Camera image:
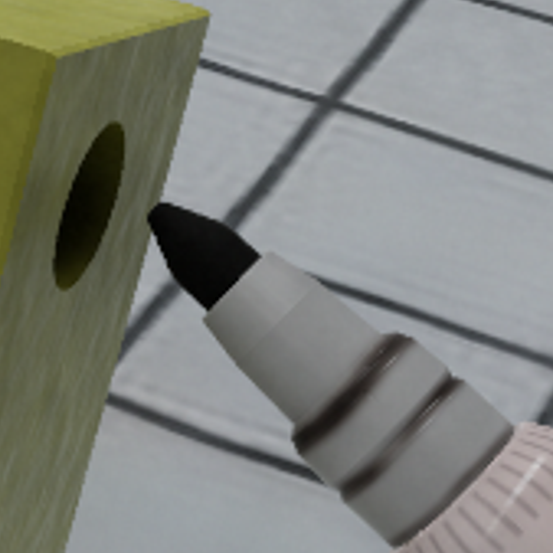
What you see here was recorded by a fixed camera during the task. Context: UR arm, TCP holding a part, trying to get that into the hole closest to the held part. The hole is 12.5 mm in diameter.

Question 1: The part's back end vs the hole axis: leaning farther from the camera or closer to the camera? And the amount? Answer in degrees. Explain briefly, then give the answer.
If it were straight, the part would be seen about 76° from end-on
It's seen about 87° from end-on
Its back end leans 87 - 76 = 11° farther from the camera, so its leading end points closer to the camera
Answer: Farther, 11°
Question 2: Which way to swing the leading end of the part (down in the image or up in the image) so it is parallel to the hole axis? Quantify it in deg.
Down, 25°
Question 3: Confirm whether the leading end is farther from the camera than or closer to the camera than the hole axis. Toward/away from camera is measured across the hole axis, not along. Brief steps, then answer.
Leading end at (153, 208), hole at (89, 206)
Gap along the axis ≈ 3.9 mm
Pushed straight in, it lands at (102, 192)
Its miss has a component of 8.0 px farther from the camera
Scale that way ≈ 3.72 px/mm
Offset = 8.0 / 3.72 = 2.2 mm
Answer: Farther
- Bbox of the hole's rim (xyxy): [53, 121, 125, 290]
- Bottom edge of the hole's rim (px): (62, 290)
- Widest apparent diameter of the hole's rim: 177 px
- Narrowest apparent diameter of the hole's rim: 47 px
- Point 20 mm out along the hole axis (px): (360, 292)
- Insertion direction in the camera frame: [-0.87, -0.32, 0.36]
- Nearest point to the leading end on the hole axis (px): (140, 222)
